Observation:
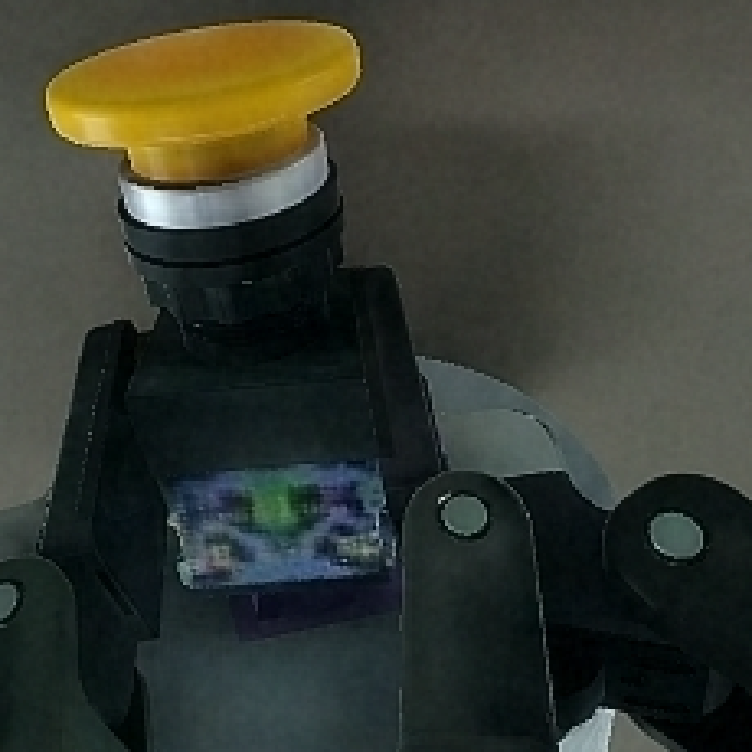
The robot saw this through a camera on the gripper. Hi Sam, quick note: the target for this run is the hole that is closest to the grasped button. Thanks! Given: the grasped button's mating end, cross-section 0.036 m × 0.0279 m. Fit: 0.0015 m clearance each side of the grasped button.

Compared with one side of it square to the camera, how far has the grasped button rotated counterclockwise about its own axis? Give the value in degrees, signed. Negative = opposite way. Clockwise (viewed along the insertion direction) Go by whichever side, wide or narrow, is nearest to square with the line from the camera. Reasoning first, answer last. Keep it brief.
Across its leading end, its midline runs from [194, 529] to [402, 513]
Square to the camera, that would run from [192, 546] to [398, 496]
So it's rolled about 12° clockwise
Answer: -12
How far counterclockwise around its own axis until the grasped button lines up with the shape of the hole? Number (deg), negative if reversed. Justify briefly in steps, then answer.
Across its leading end, its midline runs from [194, 529] to [402, 513]
Matched to the hole, that would run from [192, 543] to [399, 499]
So it's rolled about 10° clockwise
Answer: +10
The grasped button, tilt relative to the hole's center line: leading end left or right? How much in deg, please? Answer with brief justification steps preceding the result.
Leading end at [297, 521]
50 mm back along its center line: [242, 253]
If it were straight, that would be at [252, 268]
The difference has a component of 9.9 px left
At about 7.51 px/mm, that's 9.9 / 7.51 = 1.3 mm
Its back end leans asin(1.3 / 50) = 1° that way, so its leading end points right
Answer: Right, 1°
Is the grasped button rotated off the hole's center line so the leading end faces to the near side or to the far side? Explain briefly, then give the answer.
Leading end at [297, 521]
50 mm back along its center line: [242, 253]
If it were straight, that would be at [252, 268]
The difference has a component of 18.3 px to the far side
At about 3.94 px/mm, that's 18.3 / 3.94 = 4.6 mm
Its back end leans asin(4.6 / 50) = 5° that way, so its leading end points to the near side
Answer: Near side
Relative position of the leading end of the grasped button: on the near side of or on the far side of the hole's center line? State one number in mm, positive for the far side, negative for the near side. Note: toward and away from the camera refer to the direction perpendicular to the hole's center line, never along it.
-3.7
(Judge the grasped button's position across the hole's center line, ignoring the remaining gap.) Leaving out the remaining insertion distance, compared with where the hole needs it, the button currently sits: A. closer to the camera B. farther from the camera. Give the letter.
A
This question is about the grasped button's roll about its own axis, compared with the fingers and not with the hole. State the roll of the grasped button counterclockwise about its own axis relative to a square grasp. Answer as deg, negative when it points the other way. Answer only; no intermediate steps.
-4
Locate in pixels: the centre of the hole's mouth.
[350, 521]
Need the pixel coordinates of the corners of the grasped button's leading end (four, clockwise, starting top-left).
[208, 471], [398, 454], [407, 583], [177, 599]
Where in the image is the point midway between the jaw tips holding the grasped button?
[255, 338]
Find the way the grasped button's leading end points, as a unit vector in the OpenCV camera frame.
[0.13, 0.88, 0.46]
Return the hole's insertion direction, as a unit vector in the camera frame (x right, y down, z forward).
[0.09, 0.84, 0.54]
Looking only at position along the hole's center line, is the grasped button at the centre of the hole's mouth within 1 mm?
No
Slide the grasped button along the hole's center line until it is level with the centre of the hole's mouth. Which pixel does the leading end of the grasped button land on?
[302, 548]
